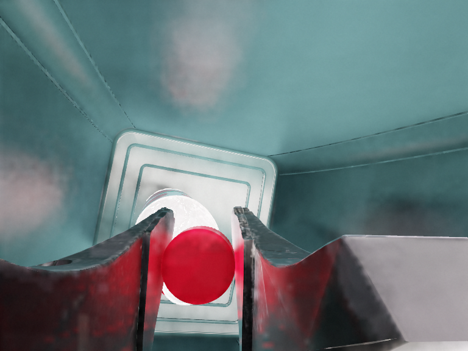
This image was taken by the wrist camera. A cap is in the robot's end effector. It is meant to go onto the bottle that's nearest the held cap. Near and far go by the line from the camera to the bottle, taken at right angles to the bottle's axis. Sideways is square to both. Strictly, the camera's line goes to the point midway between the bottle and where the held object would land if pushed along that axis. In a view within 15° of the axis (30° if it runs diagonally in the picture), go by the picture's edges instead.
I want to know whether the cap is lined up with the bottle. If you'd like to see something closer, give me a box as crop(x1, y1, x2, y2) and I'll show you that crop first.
crop(130, 180, 290, 340)
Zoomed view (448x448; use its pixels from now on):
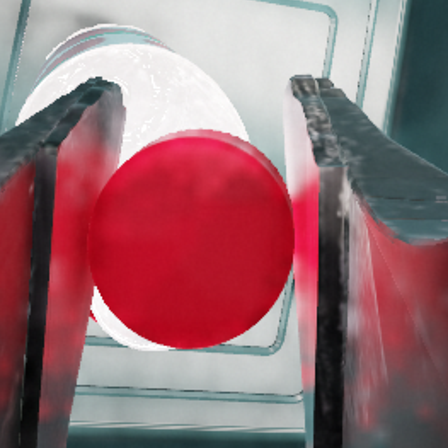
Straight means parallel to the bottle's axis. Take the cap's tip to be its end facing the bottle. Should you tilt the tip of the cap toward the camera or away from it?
toward
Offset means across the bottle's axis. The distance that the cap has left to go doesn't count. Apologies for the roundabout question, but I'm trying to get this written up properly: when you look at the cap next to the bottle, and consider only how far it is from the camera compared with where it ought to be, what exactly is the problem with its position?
It's too close to the camera
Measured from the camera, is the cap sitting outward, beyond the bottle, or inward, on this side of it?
Inward
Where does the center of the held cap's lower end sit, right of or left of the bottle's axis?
Right
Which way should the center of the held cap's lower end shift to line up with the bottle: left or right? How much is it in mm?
Left, 9 mm
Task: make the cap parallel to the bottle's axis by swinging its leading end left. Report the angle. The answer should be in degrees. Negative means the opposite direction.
10.8
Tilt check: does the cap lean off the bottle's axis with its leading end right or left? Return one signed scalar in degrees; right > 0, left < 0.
10.8
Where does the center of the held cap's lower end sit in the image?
(198, 225)
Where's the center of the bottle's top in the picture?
(162, 279)
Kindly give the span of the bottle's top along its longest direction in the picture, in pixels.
153 px
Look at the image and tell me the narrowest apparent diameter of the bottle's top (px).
138 px
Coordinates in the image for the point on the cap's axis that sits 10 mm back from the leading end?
(192, 238)
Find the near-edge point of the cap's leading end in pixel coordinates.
(166, 133)
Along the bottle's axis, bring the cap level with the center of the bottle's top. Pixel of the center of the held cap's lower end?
(193, 215)
